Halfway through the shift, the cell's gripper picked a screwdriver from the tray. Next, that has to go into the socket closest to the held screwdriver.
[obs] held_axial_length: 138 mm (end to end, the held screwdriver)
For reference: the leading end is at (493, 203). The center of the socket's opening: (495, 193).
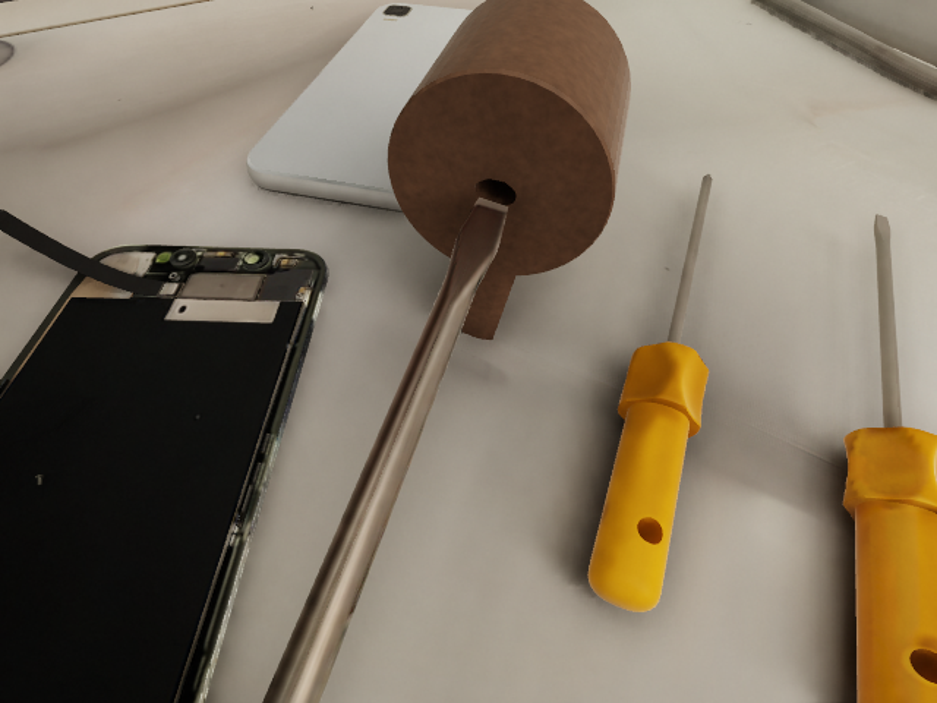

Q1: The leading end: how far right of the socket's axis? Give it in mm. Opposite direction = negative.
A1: 0
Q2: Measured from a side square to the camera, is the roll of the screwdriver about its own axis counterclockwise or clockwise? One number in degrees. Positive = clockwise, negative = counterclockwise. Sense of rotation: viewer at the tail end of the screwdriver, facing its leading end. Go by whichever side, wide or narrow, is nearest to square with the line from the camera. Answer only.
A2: -6
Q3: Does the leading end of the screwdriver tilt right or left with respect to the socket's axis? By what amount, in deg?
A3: right, 1 deg
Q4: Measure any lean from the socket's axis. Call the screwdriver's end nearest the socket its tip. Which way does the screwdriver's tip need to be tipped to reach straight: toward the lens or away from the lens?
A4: Away from the lens, by 3°.
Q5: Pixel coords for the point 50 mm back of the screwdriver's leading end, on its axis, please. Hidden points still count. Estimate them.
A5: (392, 452)
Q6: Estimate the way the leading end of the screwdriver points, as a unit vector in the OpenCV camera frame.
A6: [0.29, -0.81, 0.51]
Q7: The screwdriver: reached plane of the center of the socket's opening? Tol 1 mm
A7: no
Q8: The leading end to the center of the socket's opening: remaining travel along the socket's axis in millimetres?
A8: 4 mm
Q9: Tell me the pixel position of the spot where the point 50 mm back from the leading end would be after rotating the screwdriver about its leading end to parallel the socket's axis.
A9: (398, 446)
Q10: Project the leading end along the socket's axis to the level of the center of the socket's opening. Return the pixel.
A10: (498, 191)
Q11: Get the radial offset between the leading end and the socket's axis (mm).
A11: 1 mm
